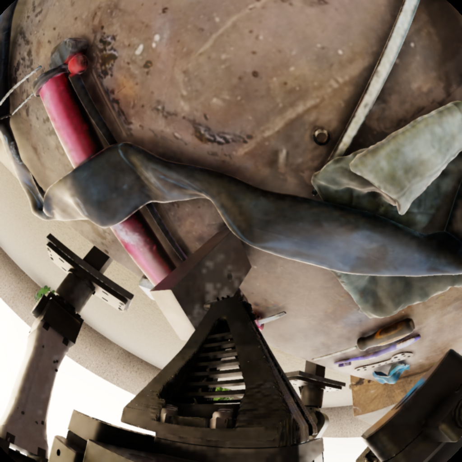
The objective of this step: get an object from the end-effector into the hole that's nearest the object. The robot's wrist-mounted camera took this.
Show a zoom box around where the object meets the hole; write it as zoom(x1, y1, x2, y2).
zoom(150, 250, 250, 350)
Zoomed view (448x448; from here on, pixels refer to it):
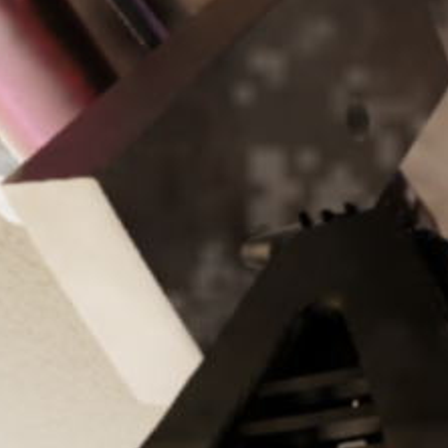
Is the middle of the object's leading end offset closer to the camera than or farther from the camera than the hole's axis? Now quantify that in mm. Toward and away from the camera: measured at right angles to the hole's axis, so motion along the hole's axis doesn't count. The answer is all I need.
3.5 mm closer
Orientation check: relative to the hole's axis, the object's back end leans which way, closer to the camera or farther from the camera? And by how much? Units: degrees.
0°
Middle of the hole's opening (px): [260, 250]
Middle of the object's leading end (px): [248, 251]
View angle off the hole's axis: 51°
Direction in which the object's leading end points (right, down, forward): [-0.83, 0.26, 0.49]
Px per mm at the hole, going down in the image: 7.2
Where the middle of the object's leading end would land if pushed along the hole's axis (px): [243, 251]
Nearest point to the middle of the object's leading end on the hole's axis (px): [264, 250]
